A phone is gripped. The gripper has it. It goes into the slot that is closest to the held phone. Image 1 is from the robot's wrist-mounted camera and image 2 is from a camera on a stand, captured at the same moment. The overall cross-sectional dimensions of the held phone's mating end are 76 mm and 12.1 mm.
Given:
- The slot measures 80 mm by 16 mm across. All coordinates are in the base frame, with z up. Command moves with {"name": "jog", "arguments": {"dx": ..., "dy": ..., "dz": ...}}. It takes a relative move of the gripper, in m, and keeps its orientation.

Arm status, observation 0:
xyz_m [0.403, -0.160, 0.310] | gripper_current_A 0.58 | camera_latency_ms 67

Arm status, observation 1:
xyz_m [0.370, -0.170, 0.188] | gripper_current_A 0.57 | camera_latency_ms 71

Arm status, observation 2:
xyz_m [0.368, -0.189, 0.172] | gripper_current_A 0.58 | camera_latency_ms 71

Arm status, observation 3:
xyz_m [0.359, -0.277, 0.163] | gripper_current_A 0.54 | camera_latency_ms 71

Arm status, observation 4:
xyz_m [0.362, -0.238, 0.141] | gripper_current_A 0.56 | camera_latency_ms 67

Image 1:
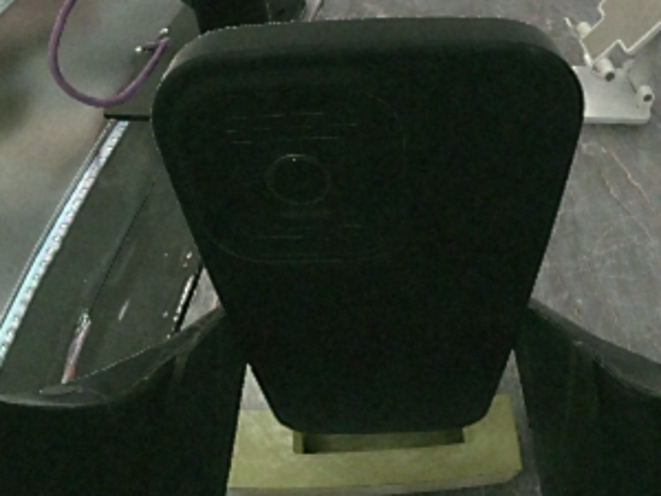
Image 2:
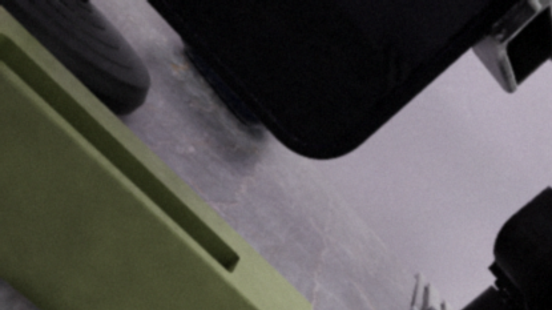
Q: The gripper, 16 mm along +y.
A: {"name": "jog", "arguments": {"dx": 0.000, "dy": 0.016, "dz": 0.000}}
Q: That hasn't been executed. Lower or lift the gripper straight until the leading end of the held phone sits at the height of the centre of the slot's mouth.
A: {"name": "jog", "arguments": {"dx": 0.000, "dy": 0.000, "dz": -0.033}}
